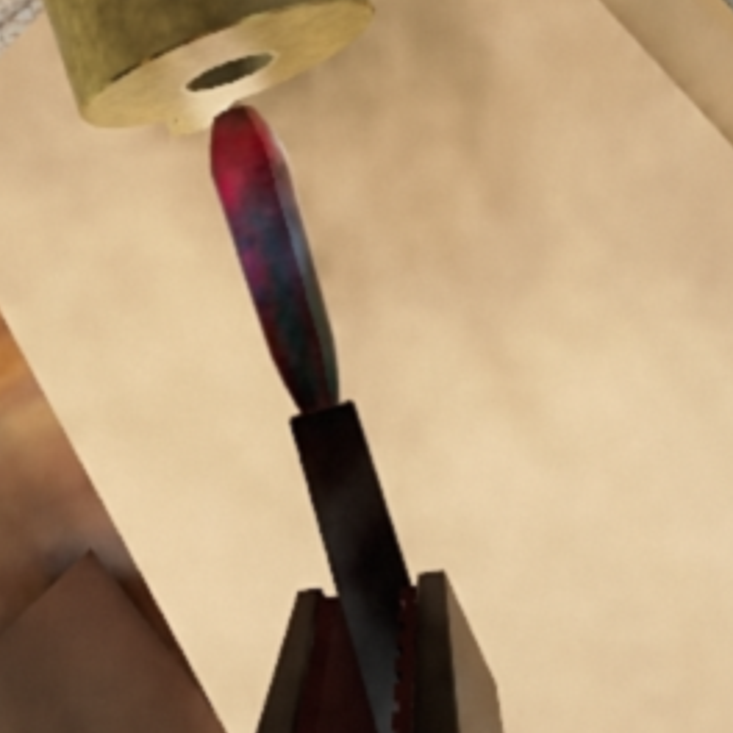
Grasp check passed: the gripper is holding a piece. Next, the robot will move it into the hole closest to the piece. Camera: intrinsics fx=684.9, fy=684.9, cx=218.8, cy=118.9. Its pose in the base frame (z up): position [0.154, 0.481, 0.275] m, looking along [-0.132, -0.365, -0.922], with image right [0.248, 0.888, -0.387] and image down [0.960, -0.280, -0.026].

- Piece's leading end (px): (234, 115)
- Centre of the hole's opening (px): (229, 73)
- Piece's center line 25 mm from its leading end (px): (266, 225)
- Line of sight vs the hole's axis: 77 degrees
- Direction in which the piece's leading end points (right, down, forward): [-0.26, -0.91, 0.33]
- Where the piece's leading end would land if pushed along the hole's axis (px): (220, 78)
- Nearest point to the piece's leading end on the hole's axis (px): (243, 110)
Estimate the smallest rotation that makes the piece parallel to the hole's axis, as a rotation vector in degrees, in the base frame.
[-1, 10, 0]
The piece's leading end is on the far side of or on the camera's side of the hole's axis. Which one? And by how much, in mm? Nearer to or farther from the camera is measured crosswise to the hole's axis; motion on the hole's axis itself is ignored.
Hard to tell from this view: probably between 1.0 mm to the camera's side and 11.0 mm to the far side. A closer look or another angle would help.
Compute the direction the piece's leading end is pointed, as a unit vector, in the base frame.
[-0.98, -0.10, -0.18]
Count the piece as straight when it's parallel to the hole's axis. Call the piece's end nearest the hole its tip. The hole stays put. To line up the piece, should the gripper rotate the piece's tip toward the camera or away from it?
Rotate the tip 10° toward the camera.
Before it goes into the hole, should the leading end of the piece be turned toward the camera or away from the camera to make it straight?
toward
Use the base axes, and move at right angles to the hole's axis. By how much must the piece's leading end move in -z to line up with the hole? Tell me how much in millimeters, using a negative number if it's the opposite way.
-1.4
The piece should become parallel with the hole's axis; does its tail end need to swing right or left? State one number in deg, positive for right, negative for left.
+3
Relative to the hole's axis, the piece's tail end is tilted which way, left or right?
Left
